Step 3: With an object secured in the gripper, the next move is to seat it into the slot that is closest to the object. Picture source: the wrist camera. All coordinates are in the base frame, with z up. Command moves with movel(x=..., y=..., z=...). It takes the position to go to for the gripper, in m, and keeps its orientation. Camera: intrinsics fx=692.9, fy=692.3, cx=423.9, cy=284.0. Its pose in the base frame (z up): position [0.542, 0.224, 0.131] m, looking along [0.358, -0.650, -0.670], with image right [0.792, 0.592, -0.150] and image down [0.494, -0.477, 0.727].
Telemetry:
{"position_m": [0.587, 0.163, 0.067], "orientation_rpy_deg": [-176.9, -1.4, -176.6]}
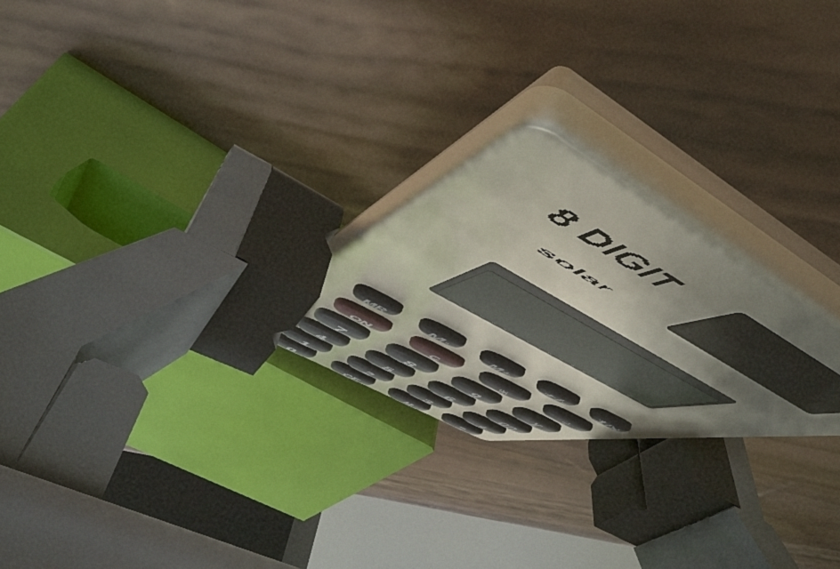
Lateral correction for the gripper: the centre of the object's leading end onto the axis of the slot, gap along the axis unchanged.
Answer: movel(x=0.555, y=0.163, z=0.055)
